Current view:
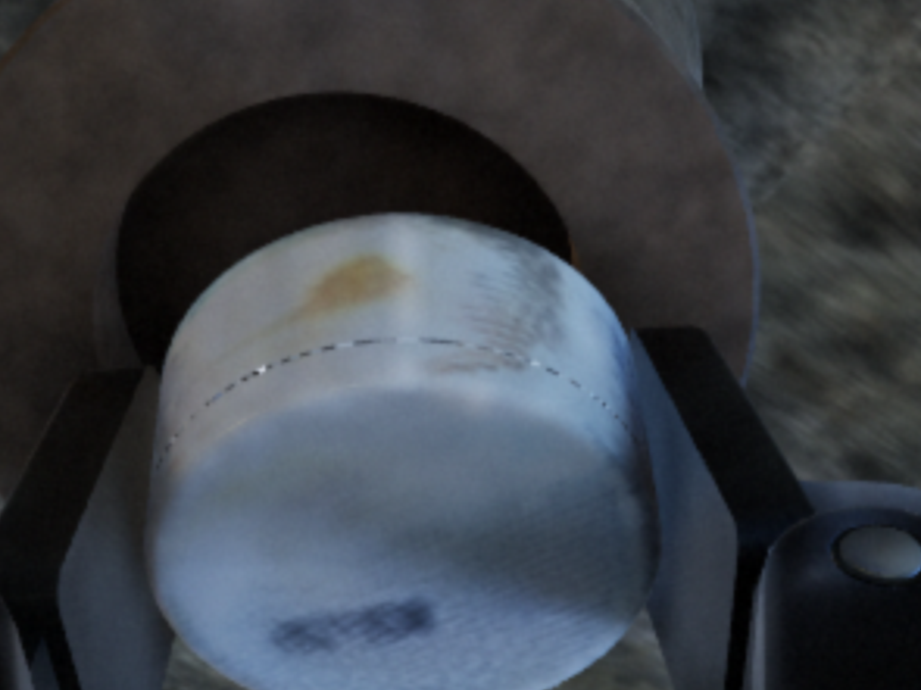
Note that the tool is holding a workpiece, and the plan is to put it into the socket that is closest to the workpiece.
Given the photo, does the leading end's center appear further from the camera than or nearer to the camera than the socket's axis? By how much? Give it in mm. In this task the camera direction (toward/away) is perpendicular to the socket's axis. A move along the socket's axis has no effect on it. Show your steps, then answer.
Leading end at (399, 410), socket at (338, 334)
Gap along the axis ≈ 4.9 mm
Pushed straight in, it lands at (399, 383)
Its miss has a component of 47.7 px further from the camera
Scale that way ≈ 10.12 px/mm
Offset = 47.7 / 10.12 = 4.7 mm
=> 4.7 mm further
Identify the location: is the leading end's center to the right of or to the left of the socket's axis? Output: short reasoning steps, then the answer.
Leading end at (399, 410), socket at (338, 334)
Gap along the axis ≈ 4.9 mm
Pushed straight in, it lands at (399, 383)
Its miss has a component of 61.6 px to the right
Scale that way ≈ 11.36 px/mm
Offset = 61.6 / 11.36 = 5.4 mm
=> right
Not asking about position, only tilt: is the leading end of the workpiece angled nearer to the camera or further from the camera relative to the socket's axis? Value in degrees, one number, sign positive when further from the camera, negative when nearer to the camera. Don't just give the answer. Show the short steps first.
Leading end at (399, 410)
10 mm back along its center line: (401, 494)
If it were straight, that would be at (400, 472)
The difference has a component of 23.6 px further from the camera
At about 10.59 px/mm, that's 23.6 / 10.59 = 2.2 mm
Its tail end leans asin(2.2 / 10) = 13° that way, so its leading end points nearer to the camera
=> -13
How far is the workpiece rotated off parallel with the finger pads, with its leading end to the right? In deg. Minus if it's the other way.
0
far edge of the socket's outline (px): (336, 539)
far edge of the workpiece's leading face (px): (391, 567)
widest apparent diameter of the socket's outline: 495 px
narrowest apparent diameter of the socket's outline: 445 px
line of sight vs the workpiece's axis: 42 degrees
